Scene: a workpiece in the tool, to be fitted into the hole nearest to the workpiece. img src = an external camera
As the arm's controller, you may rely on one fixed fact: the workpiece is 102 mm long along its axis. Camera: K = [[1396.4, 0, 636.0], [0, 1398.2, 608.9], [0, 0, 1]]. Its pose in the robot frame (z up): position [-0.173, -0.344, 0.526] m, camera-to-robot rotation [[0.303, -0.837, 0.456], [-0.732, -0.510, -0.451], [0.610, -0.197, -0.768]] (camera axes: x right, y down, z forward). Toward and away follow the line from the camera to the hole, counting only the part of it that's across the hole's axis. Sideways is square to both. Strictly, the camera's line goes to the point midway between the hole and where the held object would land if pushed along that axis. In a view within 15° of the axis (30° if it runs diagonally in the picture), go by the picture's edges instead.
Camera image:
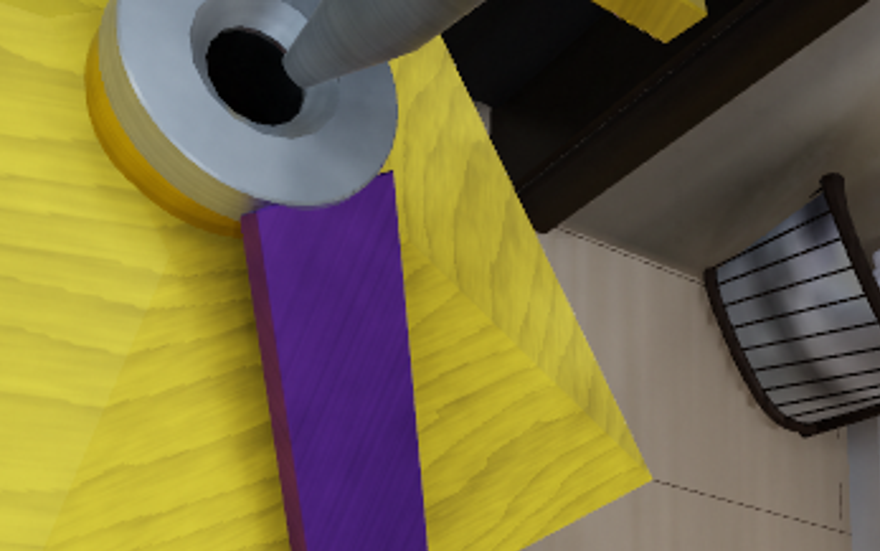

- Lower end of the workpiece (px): (296,71)
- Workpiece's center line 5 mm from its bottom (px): (332,44)
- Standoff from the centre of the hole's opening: 4 mm
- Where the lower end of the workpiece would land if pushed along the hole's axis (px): (280,90)
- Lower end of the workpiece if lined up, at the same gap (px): (282,44)
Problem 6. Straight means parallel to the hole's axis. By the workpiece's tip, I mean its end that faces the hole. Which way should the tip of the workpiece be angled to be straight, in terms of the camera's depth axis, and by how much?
Away from the camera, 22°
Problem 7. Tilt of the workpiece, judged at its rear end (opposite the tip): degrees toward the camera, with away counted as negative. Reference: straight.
-22°
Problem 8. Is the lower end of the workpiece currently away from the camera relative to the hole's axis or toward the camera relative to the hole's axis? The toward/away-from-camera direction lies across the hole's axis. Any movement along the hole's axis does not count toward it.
Toward
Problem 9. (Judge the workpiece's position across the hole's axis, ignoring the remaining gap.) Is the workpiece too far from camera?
No
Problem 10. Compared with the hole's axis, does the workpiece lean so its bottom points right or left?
Left
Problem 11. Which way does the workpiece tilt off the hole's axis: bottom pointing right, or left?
Left
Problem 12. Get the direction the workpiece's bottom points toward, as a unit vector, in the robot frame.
[-0.36, 0.21, -0.91]
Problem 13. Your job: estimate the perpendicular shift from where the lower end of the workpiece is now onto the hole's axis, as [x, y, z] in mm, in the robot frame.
[1.6, 2.4, 0.0]
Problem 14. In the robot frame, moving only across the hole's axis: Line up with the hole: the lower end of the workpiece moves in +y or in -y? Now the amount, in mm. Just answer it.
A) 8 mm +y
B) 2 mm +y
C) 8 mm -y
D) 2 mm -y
B
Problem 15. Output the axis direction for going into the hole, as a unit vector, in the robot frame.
[0.00, 0.00, -1.00]
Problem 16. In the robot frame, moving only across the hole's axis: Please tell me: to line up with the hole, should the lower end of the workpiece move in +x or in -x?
+x
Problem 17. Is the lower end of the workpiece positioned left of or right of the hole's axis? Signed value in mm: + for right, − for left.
3
